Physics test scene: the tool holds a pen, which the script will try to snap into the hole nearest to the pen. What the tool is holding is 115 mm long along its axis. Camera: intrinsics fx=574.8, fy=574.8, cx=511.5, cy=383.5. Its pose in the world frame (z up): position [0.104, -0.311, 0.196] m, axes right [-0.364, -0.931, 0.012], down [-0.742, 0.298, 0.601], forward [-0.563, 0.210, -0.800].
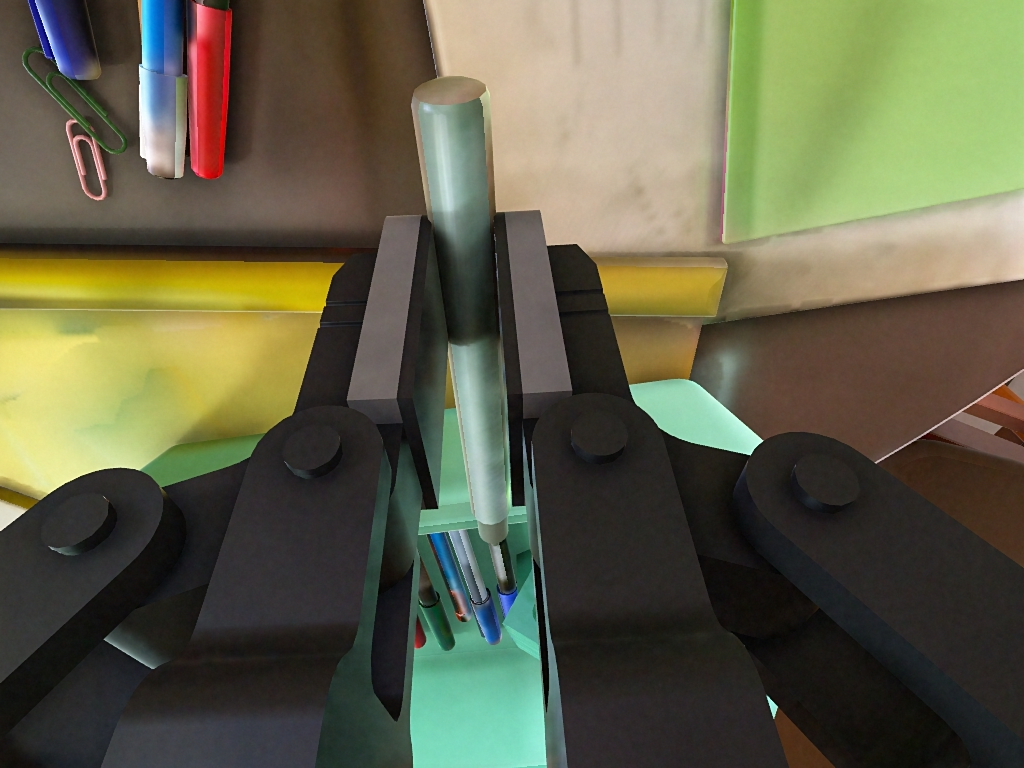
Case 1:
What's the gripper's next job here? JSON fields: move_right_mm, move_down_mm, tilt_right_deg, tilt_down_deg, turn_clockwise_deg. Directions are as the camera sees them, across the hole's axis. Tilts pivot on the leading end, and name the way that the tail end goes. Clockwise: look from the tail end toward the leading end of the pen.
{"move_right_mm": 5.0, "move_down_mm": -3.6, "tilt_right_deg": -7, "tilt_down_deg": 7, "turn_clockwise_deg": 0}
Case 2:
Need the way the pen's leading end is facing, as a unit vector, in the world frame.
[-0.93, 0.33, -0.18]
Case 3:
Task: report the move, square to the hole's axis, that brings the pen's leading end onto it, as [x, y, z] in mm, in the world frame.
[-0.1, -5.3, -3.1]
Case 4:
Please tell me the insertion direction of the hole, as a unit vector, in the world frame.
[-0.93, 0.20, -0.30]
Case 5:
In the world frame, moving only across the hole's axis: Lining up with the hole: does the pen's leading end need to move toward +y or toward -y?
-y
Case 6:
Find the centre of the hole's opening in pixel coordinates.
(545, 611)
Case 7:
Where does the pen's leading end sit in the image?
(494, 544)
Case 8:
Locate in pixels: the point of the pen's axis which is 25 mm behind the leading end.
(489, 493)
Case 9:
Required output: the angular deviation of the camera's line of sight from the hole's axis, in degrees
14.6°
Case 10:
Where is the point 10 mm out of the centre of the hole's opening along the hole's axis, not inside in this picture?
(542, 604)
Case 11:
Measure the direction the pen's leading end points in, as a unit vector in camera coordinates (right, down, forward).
[0.02, 0.68, 0.73]
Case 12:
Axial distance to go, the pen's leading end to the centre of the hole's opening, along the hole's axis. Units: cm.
Hard to tell when looking along the axis: roughly 8.20 to 10.70 cm. A side view would help.
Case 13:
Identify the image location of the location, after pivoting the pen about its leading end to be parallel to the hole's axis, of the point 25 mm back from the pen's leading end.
(476, 506)
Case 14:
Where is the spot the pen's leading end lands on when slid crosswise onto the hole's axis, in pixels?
(513, 530)
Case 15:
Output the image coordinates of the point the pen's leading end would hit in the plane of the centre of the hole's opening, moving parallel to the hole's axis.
(532, 621)
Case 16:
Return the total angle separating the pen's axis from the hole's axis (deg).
10.2°
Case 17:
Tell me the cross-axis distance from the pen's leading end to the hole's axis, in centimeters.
0.61 cm
